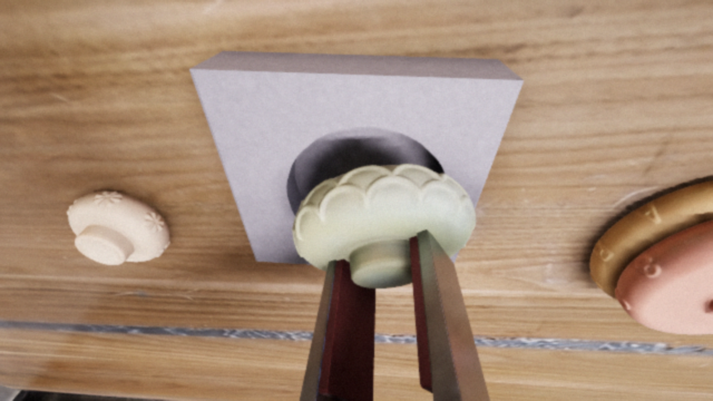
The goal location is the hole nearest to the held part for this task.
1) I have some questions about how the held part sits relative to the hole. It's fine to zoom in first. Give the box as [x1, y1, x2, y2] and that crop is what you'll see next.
[280, 20, 600, 340]
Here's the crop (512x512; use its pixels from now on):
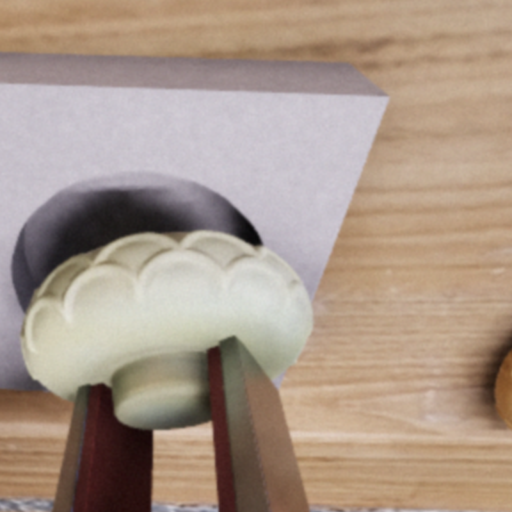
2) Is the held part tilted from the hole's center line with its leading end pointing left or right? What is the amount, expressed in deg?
Left, 8°
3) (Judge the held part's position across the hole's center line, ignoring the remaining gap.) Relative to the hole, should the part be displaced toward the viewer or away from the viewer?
Away from the viewer
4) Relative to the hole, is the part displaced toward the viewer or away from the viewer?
Toward the viewer
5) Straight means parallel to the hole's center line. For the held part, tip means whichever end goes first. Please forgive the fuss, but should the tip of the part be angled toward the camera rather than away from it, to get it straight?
No
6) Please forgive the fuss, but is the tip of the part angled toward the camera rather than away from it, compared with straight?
Yes
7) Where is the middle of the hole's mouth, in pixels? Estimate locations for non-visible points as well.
[137, 290]
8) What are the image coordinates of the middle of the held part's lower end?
[160, 308]
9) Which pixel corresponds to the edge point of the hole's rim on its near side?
[140, 170]
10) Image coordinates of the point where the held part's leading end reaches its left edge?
[35, 316]
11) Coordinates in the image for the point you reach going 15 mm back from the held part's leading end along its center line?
[167, 363]
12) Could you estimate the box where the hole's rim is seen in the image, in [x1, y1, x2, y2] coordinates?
[12, 171, 269, 372]
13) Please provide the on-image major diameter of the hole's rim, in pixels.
257 px
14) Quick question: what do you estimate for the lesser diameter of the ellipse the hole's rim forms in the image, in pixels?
201 px
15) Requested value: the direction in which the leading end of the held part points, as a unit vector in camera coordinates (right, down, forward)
[-0.06, -0.83, 0.55]
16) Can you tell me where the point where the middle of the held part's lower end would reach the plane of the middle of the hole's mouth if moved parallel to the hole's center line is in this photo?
[160, 285]
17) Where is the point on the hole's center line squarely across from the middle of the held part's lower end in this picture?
[136, 312]
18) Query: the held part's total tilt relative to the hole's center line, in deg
18°
